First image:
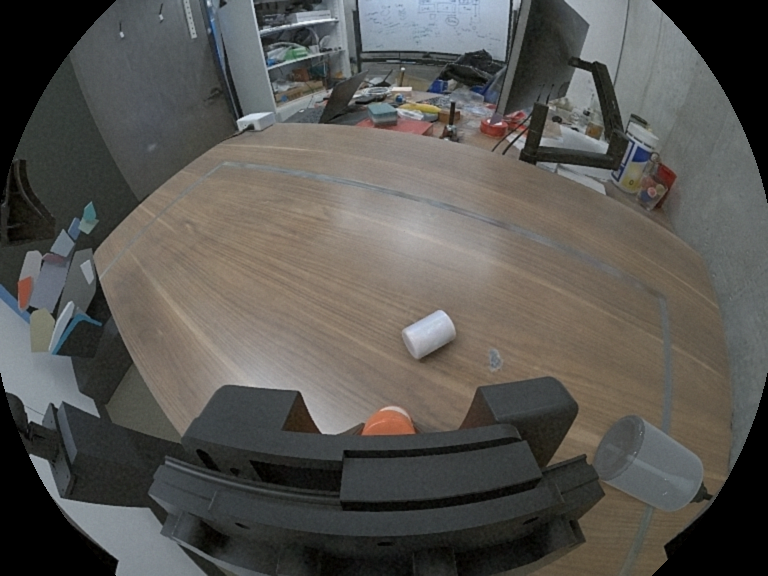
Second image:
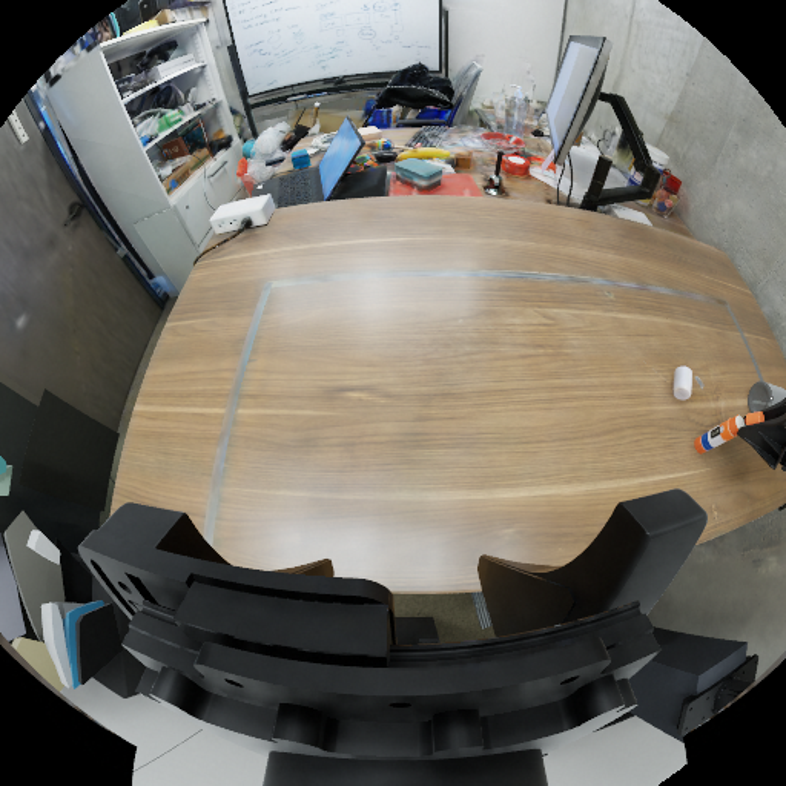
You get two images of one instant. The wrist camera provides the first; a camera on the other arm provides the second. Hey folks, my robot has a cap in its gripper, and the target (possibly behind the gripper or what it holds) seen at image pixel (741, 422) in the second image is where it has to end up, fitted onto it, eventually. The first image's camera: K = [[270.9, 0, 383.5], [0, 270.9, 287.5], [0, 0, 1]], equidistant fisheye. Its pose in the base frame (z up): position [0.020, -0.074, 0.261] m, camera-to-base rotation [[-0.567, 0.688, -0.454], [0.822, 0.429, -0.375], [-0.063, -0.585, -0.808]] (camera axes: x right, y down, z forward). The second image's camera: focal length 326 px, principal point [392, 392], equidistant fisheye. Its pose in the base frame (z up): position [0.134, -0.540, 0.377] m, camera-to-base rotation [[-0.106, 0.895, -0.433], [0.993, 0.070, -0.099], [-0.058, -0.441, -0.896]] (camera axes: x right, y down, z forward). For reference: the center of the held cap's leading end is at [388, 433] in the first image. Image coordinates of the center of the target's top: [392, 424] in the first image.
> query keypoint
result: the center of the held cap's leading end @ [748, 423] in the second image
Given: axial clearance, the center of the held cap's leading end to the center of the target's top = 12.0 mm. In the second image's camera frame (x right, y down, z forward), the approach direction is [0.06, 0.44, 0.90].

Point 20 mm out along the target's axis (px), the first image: [390, 419]
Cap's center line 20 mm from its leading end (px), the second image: [760, 421]
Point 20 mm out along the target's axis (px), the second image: [750, 417]
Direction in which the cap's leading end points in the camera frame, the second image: [-0.14, 0.18, 0.97]
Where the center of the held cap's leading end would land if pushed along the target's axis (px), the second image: [742, 427]
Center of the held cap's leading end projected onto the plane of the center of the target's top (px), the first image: [389, 435]

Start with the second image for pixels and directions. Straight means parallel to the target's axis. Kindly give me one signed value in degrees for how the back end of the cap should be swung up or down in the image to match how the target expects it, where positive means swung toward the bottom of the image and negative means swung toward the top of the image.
-17°

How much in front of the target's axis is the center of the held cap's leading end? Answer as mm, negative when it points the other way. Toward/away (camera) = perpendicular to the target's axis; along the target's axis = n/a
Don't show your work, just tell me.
-0.9

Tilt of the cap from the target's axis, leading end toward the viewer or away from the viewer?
Toward

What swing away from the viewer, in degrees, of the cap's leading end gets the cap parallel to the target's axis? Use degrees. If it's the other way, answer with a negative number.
+9
